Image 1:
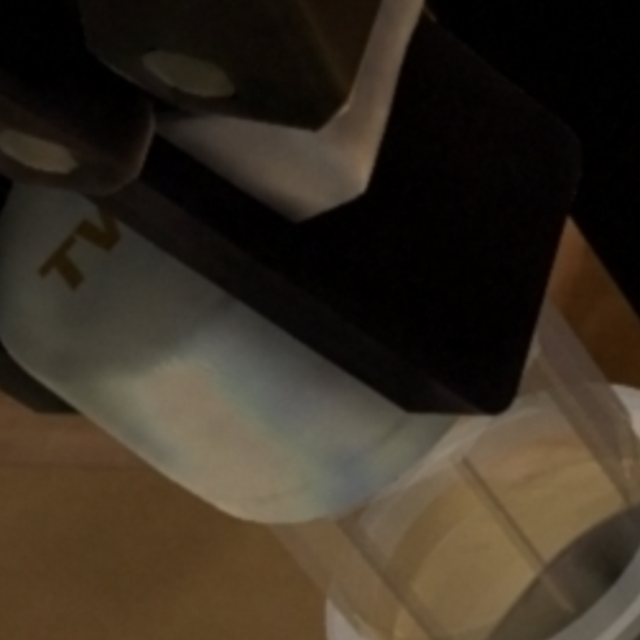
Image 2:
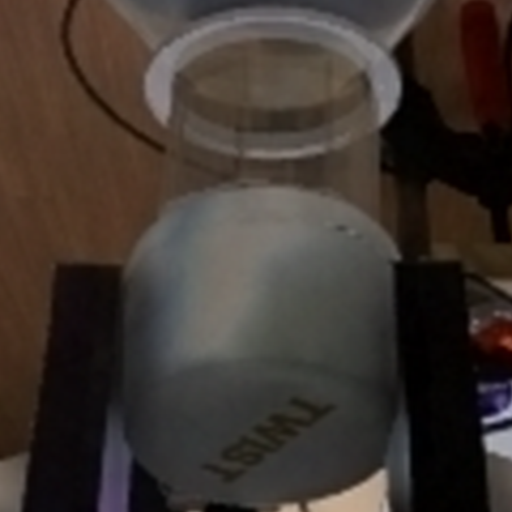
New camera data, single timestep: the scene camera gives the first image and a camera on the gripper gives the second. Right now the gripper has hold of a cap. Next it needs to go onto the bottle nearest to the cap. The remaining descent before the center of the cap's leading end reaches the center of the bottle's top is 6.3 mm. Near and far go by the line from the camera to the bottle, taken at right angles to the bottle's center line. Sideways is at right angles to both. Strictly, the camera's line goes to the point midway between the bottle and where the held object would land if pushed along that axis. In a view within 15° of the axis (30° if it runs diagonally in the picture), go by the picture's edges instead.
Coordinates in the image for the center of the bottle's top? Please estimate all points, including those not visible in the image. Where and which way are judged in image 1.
(382, 375)

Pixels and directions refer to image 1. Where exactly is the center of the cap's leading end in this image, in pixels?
(339, 322)

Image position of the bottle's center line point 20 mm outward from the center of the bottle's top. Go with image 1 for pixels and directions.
(242, 191)

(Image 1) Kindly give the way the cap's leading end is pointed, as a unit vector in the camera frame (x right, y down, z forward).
[0.58, 0.42, 0.70]

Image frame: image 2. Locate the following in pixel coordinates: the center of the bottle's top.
(266, 235)

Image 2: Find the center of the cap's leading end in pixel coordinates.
(264, 283)

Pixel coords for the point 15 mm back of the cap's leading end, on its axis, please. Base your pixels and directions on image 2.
(262, 389)

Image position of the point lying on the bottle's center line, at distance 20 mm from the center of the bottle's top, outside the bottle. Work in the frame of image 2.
(260, 395)

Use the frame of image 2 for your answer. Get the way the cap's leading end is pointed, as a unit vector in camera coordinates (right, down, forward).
[0.01, -0.64, 0.77]

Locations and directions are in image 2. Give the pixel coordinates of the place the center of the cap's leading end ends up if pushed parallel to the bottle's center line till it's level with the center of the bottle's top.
(266, 234)

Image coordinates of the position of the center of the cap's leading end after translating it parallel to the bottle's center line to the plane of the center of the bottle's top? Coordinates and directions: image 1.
(382, 378)

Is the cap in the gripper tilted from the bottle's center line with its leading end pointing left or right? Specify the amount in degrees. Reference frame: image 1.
Right, 13°

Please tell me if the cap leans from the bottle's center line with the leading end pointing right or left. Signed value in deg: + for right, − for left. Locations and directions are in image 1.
13

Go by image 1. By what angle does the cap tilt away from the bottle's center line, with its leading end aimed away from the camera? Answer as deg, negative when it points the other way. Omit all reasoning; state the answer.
8

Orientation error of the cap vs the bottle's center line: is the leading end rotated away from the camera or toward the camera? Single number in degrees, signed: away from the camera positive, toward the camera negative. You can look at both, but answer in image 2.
15
